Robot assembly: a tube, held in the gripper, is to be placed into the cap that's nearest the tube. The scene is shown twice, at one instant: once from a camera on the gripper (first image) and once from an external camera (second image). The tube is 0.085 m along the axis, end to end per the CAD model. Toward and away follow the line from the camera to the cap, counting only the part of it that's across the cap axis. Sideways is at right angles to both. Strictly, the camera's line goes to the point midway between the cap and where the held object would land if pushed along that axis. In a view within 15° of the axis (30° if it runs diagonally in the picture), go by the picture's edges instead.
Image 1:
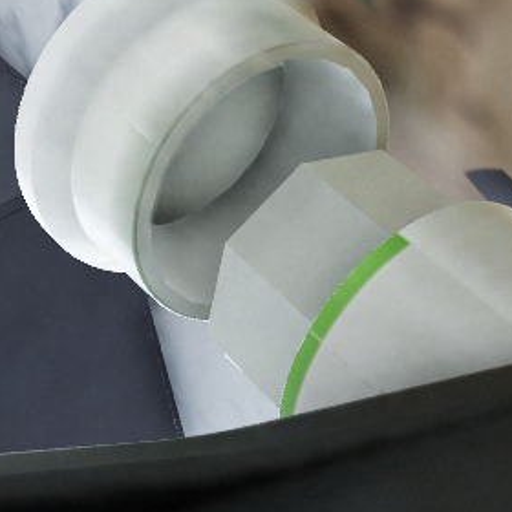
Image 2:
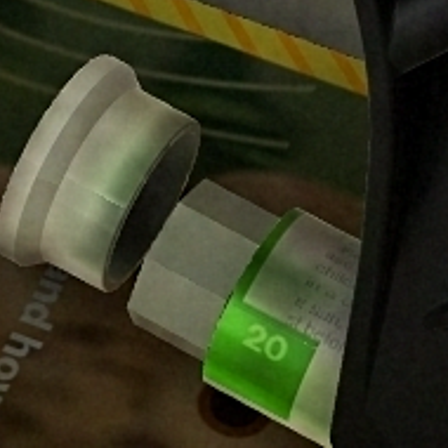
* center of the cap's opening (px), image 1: (269, 185)
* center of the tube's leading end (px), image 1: (316, 263)
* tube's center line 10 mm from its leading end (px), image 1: (386, 325)
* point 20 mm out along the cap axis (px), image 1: (416, 302)
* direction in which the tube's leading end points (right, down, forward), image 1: [-0.60, -0.41, 0.69]
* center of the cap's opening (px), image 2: (153, 206)
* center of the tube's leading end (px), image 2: (168, 250)
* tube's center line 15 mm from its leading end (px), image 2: (257, 298)
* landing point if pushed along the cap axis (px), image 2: (133, 231)
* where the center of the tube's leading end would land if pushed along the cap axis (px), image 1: (276, 231)
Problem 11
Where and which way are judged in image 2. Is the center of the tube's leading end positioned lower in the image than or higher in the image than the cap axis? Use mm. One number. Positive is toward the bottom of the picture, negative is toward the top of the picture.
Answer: 4.6
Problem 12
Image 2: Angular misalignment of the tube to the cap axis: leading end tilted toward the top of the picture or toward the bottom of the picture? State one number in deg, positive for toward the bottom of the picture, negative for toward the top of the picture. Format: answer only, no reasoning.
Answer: 0
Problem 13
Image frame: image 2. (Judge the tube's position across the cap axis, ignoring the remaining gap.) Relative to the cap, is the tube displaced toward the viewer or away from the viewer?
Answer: Toward the viewer
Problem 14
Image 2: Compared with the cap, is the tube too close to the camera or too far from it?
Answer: Too close
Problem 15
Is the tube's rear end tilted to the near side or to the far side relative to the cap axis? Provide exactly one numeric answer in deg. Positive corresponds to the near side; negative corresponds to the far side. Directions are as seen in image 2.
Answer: 1
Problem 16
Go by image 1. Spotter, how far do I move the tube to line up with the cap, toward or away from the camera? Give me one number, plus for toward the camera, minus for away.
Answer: +4.9 mm
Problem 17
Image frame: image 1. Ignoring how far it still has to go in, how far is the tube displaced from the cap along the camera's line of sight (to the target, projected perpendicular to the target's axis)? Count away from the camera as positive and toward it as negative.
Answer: +4.9 mm
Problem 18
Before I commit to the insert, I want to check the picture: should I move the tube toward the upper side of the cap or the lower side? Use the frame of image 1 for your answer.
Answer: Move it toward the upper side in the picture.
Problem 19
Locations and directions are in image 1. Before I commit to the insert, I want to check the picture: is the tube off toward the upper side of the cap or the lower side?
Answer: It's off toward the lower side in the picture.
